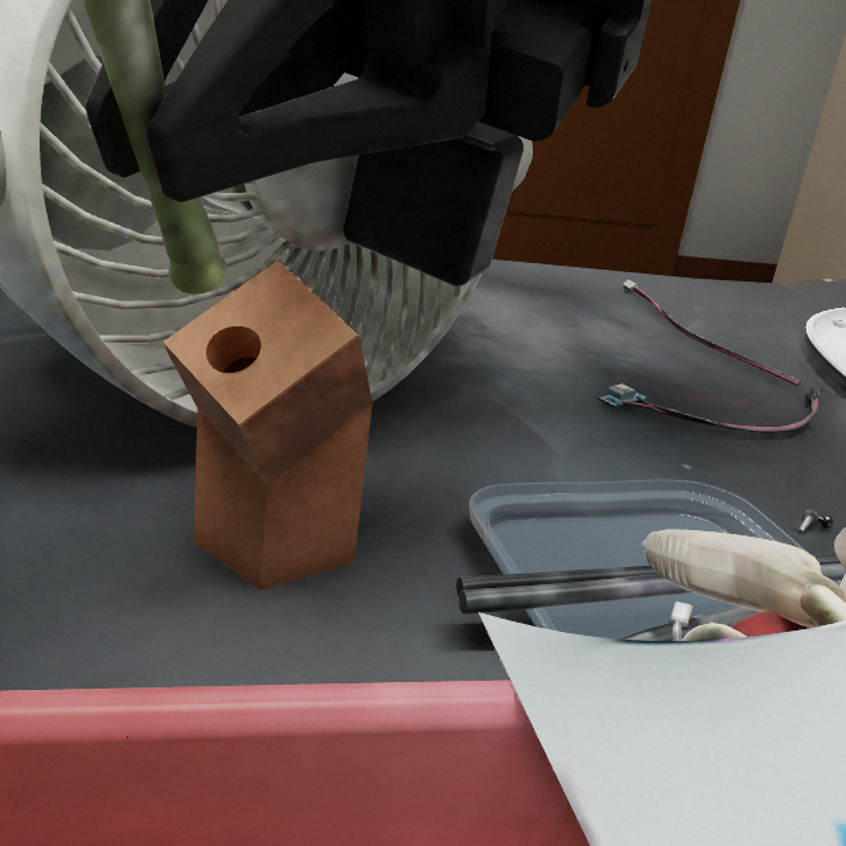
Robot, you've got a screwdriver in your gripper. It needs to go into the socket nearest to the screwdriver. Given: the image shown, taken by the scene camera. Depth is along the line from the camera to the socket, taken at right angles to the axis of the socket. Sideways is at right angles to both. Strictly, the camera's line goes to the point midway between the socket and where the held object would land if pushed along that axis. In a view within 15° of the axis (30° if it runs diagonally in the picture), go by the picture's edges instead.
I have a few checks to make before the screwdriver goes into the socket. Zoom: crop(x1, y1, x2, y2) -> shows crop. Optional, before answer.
crop(130, 210, 370, 450)
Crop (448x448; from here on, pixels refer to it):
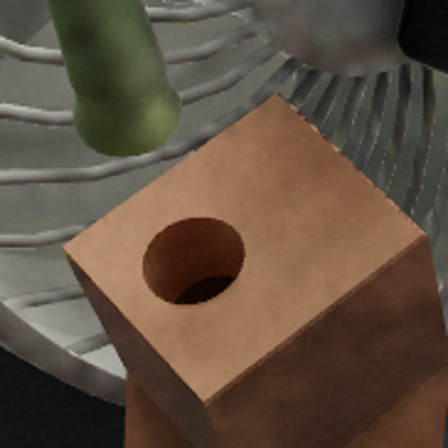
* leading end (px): (133, 127)
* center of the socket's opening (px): (194, 260)
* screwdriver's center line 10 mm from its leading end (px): (114, 59)
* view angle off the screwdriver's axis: 43°
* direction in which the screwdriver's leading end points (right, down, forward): [0.00, 0.54, 0.84]
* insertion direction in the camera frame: [0.05, 0.46, 0.89]
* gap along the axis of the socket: 21.7 mm
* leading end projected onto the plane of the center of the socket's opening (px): (181, 240)
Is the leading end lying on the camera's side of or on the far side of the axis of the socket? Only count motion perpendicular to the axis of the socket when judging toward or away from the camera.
far side
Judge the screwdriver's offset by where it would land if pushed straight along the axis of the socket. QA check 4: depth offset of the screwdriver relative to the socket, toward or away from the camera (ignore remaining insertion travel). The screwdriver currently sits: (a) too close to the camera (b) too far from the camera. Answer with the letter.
b
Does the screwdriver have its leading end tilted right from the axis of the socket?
no
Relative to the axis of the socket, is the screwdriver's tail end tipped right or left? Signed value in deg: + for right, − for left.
+5
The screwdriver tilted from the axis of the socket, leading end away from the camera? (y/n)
no
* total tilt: 6°
